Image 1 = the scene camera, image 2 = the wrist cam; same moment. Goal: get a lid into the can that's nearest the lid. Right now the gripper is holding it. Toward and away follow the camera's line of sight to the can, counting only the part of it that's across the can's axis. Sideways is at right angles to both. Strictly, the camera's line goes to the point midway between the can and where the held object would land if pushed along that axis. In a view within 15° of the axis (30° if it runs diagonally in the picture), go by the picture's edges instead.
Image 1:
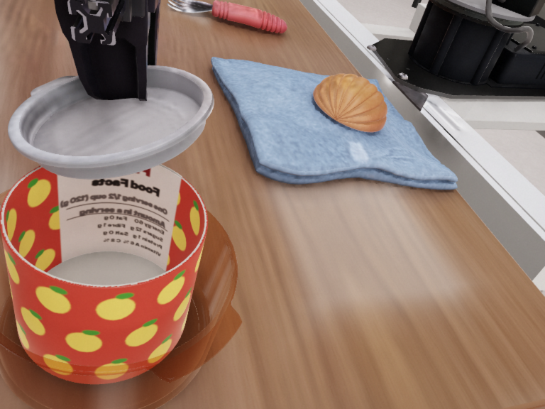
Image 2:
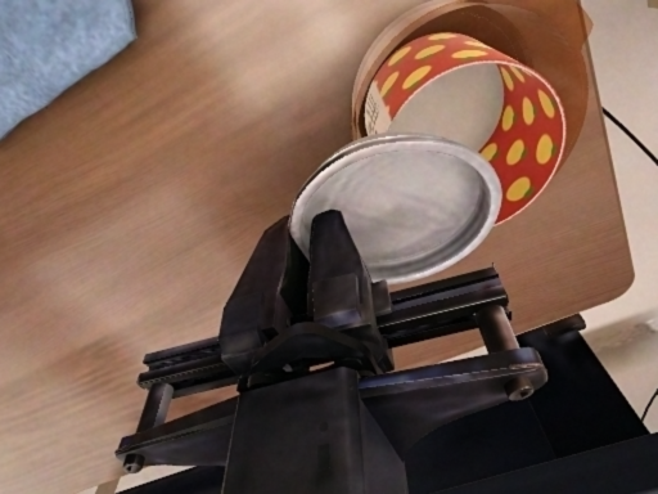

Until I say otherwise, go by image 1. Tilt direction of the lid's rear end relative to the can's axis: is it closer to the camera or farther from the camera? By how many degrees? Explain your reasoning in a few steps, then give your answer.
Leading end at (121, 129)
10 mm back along its center line: (114, 103)
If it were straight, that would be at (123, 104)
The difference has a component of 1.0 px farther from the camera
At about 1.54 px/mm, that's 1.0 / 1.54 = 0.6 mm
Its rear end leans asin(0.6 / 10) = 3° that way, so its leading end points closer to the camera
=> 3 degrees farther
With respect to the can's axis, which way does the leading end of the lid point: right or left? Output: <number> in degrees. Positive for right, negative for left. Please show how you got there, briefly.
Leading end at (121, 129)
10 mm back along its center line: (114, 103)
If it were straight, that would be at (123, 104)
The difference has a component of 9.0 px left
At about 3.14 px/mm, that's 9.0 / 3.14 = 2.9 mm
Its rear end leans asin(2.9 / 10) = 17° that way, so its leading end points right
=> 17
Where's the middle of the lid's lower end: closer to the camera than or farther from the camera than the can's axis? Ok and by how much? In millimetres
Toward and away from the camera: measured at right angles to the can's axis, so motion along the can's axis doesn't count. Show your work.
Image 1: leading end at (121, 129), can at (111, 210)
Image 2: leading end at (389, 205), can at (470, 158)
Let g be the gap along the axis, d the offset away from image 1's camera, and s the offset to the right in image 1
s ≈ 1.9 mm
In image 1 it looks 28.5 mm out along the axis: 0.73 g + 0.68 d - 0.01 s = 28.5
In image 2 it looks -28.3 mm across the axis (right is positive): -0.96 d + 0.28 s = -28.3
Solving: g = 11.1 mm, d = 30.0 mm
=> 30.0 mm farther
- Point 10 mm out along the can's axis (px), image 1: (112, 186)
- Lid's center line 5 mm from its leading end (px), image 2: (392, 216)
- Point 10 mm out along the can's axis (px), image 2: (480, 170)
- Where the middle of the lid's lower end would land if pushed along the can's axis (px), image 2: (385, 189)
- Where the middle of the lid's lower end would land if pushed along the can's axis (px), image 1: (120, 154)
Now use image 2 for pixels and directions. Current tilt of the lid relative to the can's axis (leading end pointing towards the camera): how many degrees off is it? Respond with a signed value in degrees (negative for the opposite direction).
16
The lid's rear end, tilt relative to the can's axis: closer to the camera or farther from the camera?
Farther
